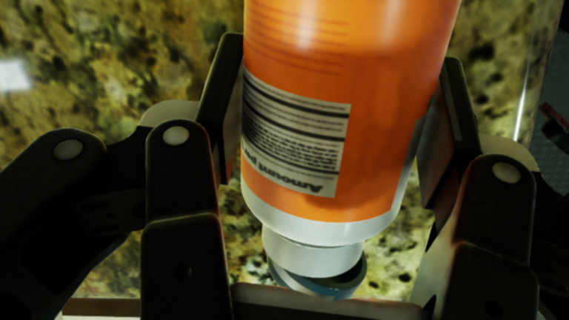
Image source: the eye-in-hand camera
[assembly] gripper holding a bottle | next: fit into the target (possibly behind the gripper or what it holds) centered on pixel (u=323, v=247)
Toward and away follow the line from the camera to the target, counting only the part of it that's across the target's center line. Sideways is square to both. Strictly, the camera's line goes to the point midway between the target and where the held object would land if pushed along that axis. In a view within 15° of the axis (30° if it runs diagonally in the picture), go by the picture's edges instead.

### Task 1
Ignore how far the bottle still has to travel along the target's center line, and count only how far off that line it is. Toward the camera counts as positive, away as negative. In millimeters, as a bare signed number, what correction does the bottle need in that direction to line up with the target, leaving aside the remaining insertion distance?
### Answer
-21
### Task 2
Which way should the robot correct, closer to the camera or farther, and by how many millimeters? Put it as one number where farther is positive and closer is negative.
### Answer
+21 mm
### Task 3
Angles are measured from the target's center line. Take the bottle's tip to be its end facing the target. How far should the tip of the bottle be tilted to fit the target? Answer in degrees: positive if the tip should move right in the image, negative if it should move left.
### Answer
-15°
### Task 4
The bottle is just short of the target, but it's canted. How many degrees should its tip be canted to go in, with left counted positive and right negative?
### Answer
+15°
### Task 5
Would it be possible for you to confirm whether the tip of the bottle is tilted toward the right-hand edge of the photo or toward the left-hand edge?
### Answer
It is tilted toward the right-hand edge.
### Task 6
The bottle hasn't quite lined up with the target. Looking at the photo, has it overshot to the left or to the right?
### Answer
It has overshot to the left.
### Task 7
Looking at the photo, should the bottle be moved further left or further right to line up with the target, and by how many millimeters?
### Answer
Further right, 5 mm
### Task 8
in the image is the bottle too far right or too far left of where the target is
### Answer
too far left
